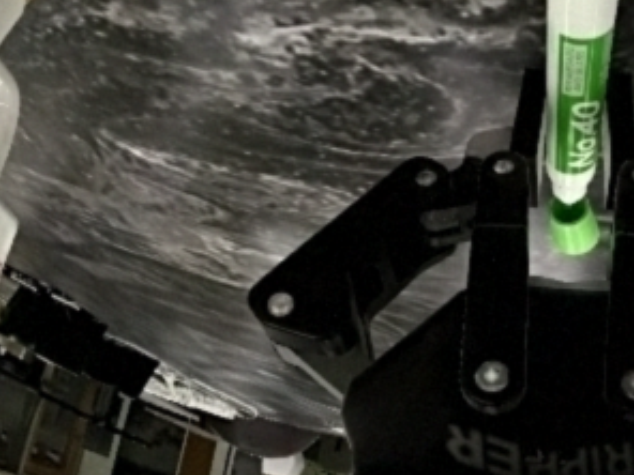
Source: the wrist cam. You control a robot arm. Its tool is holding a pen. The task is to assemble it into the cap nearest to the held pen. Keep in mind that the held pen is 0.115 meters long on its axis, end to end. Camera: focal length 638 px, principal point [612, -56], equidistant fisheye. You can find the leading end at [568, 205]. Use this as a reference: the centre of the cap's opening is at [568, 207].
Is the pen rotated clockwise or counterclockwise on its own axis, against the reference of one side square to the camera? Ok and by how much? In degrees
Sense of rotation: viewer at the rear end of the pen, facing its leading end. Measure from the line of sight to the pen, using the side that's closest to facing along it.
Hard to tell from this view: somewhere between 18° clockwise and 13° counterclockwise. I'd look again from closer, or from another side.
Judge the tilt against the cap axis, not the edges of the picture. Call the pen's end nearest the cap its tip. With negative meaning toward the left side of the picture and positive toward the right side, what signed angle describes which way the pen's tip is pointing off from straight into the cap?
-8°
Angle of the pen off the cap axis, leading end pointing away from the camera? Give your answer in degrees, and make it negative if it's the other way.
+2
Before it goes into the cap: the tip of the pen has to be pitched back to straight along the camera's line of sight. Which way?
Toward the lens
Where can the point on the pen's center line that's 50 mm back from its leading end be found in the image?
[573, 127]
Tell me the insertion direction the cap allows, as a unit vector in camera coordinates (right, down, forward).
[0.07, 0.80, 0.60]
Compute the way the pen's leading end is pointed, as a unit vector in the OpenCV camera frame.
[-0.09, 0.80, 0.60]
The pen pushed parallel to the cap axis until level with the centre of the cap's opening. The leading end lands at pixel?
[568, 206]
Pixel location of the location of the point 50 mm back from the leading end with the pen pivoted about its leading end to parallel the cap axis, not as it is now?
[548, 126]
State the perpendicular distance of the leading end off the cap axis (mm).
0.5 mm
